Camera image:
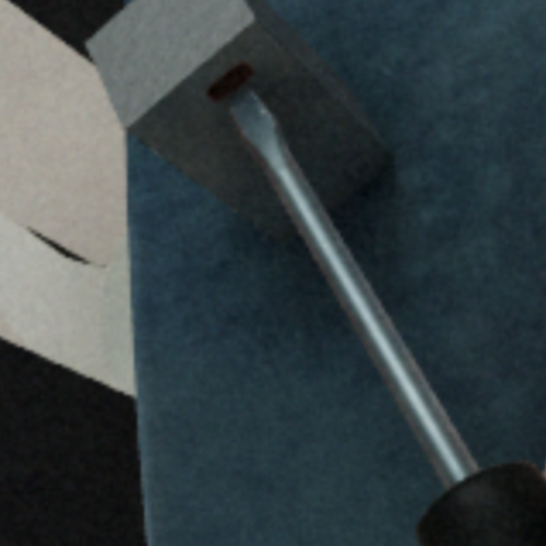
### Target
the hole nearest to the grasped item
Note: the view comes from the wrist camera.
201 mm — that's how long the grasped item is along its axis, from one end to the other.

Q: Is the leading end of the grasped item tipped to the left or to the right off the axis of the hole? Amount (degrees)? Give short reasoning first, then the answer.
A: Leading end at (239, 97)
50 mm back along its center line: (338, 262)
If it were straight, that would be at (336, 266)
The difference has a component of 4.0 px to the right
At about 5.61 px/mm, that's 4.0 / 5.61 = 0.7 mm
Its tail end leans asin(0.7 / 50) = 1° that way, so its leading end points to the left
So: 1° left
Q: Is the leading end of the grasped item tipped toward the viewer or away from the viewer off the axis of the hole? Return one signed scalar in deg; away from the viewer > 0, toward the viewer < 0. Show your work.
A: Leading end at (239, 97)
50 mm back along its center line: (338, 262)
If it were straight, that would be at (336, 266)
The difference has a component of 1.7 px toward the viewer
At about 3.29 px/mm, that's 1.7 / 3.29 = 0.5 mm
Its tail end leans asin(0.5 / 50) = 1° that way, so its leading end points away from the viewer
So: +1
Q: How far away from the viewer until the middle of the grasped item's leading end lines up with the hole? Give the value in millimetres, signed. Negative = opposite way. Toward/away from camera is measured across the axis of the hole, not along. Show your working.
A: Leading end at (239, 97), hole at (230, 82)
Gap along the axis ≈ 2.8 mm
Pushed straight in, it lands at (235, 89)
Its miss has a component of 8.7 px away from the viewer
Scale that way ≈ 3.47 px/mm
Offset = 8.7 / 3.47 = 2.5 mm
So: -2.5
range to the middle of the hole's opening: 23.3 cm
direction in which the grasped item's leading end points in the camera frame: [-0.45, -0.76, 0.47]
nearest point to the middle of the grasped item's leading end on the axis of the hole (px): (234, 90)
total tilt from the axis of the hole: 1°
